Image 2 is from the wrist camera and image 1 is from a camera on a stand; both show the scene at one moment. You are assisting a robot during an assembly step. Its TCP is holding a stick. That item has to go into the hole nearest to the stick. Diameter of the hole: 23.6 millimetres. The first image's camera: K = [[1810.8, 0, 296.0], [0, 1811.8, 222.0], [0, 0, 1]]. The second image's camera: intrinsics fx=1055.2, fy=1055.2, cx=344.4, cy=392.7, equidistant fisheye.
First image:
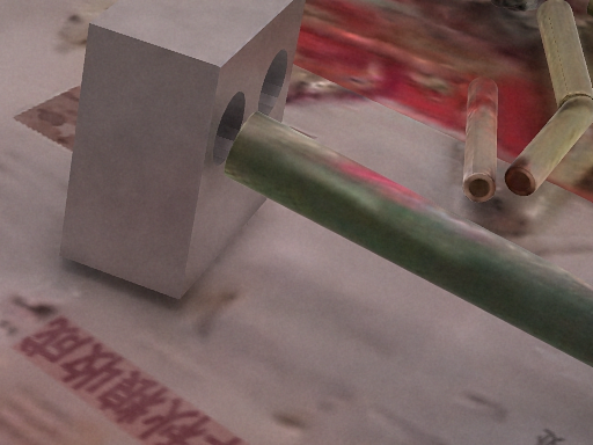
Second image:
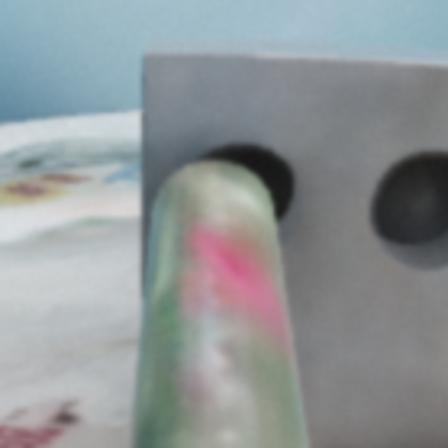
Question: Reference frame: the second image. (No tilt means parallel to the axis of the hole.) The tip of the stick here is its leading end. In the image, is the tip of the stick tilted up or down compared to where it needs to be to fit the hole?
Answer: up
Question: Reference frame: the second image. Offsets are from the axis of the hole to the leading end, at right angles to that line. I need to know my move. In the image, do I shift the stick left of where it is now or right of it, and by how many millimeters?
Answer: Right of it, 5.1 mm
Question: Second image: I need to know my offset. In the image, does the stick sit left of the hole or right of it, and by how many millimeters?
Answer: Left of it, 5.1 mm
